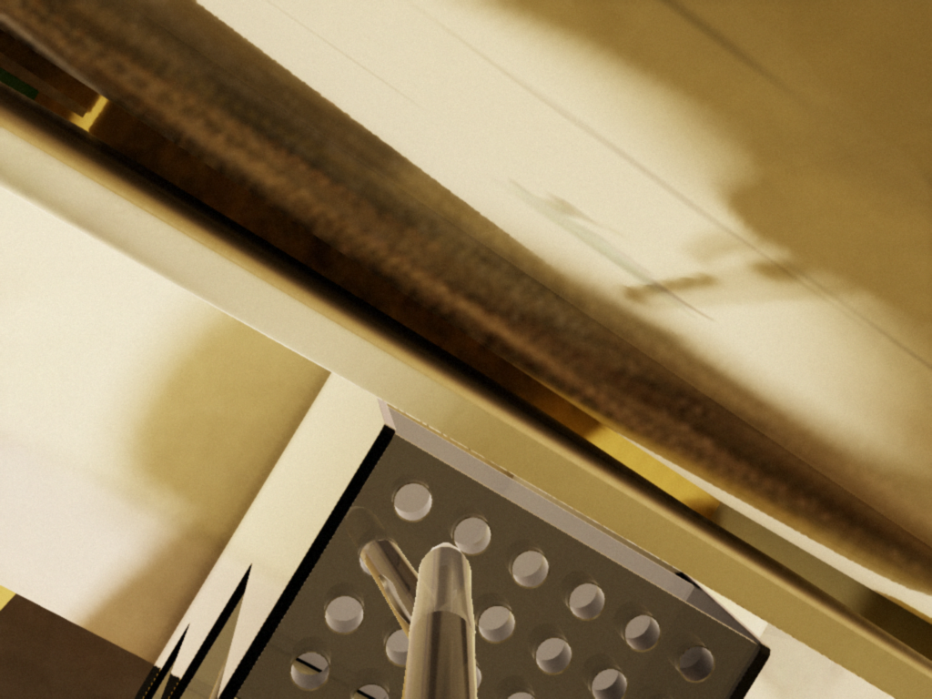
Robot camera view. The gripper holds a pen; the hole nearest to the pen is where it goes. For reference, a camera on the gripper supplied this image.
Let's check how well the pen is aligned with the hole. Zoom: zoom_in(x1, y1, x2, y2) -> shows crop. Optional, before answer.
zoom_in(310, 380, 560, 630)
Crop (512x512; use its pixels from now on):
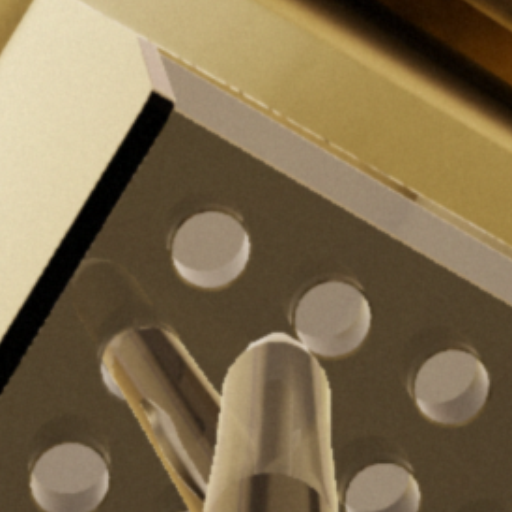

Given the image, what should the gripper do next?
Swing the pen's rear end 8° right, pivoting on its leading end. Move the pen 6.7 mm down in the image. Then guide it straight in.
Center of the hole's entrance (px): (210,249)
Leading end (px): (277,347)
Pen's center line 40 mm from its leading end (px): (272,474)
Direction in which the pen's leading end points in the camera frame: [-0.01, -0.07, 1.00]

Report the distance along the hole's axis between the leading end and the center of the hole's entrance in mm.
Hard to tell from nearly end-on: probably 59 to 89 mm. A side view would help.
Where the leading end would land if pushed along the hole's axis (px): (214,202)
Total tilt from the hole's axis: 8°
